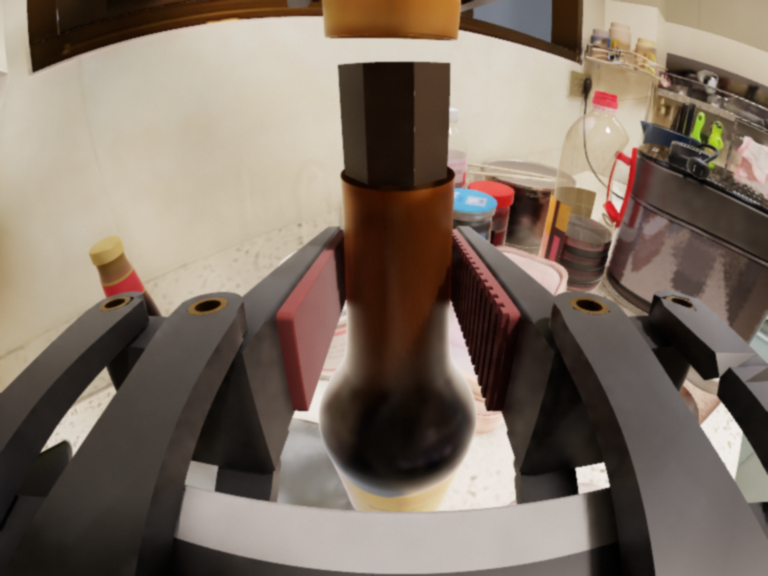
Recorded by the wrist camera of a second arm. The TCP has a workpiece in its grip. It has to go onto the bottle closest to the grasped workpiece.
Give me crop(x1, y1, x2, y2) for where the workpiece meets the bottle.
crop(290, 0, 490, 200)
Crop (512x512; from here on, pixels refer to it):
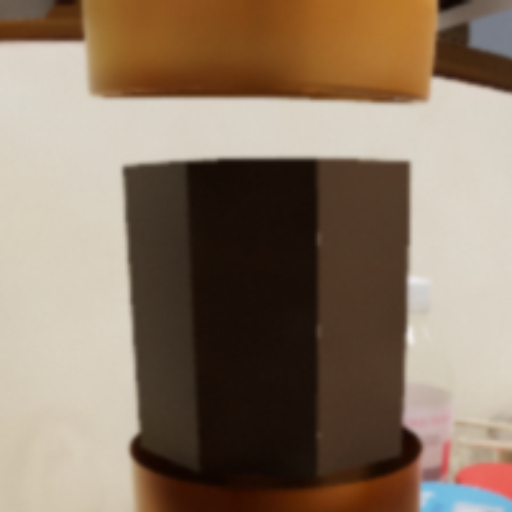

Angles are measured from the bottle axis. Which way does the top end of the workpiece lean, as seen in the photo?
Right

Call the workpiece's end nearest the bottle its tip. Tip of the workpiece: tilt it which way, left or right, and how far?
2° to the right

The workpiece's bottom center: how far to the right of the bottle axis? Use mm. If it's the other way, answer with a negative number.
-1.0

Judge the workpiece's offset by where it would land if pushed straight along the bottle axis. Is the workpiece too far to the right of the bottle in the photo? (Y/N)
N

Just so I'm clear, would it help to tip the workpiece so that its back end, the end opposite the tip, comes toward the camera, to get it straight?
No

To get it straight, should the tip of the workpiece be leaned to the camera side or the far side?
Lean it 4° to the camera side.

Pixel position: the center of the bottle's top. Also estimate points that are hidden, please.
(271, 158)

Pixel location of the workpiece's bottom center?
(258, 94)

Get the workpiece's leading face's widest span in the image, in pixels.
341

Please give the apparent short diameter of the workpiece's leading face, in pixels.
13

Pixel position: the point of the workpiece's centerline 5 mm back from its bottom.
(259, 47)

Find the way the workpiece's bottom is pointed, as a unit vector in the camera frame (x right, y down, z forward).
[-0.01, 0.77, 0.64]

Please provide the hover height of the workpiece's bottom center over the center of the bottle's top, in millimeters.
6.9

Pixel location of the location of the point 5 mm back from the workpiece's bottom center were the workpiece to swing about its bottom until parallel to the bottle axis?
(257, 47)
